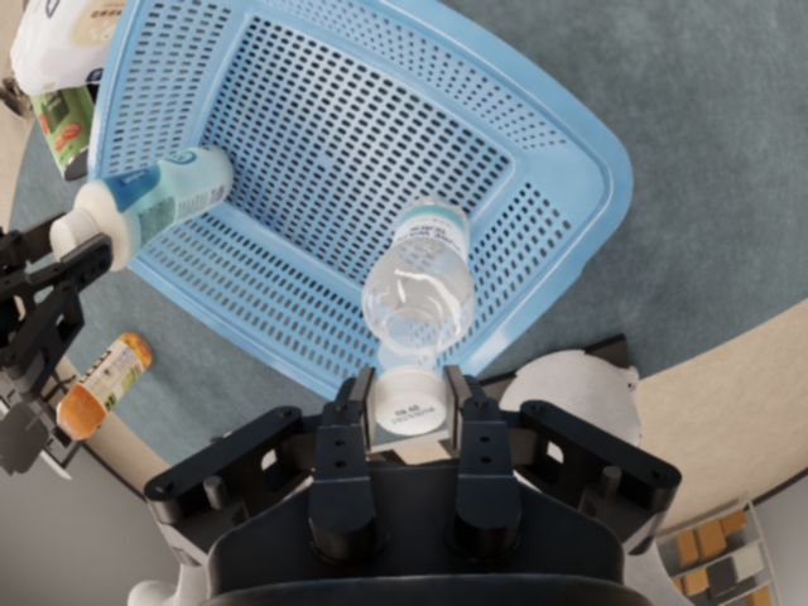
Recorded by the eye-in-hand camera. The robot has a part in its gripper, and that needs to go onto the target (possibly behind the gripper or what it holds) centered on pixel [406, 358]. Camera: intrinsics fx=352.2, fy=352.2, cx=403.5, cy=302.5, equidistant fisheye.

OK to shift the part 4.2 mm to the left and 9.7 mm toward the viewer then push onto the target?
Not yet. Tilt the part's tail end 10° to the left, pivoting on its leading end. Then make that move, and guide it straight on.
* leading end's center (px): (409, 389)
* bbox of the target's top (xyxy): [378, 335, 435, 379]
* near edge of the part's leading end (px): (415, 364)
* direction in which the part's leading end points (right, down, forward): [-0.02, -0.58, 0.81]
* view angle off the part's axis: 50°
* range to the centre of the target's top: 15.1 cm
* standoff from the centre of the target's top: 8.2 mm
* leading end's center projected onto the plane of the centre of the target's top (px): (412, 376)
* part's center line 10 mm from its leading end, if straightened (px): (406, 406)
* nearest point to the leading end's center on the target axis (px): (403, 371)
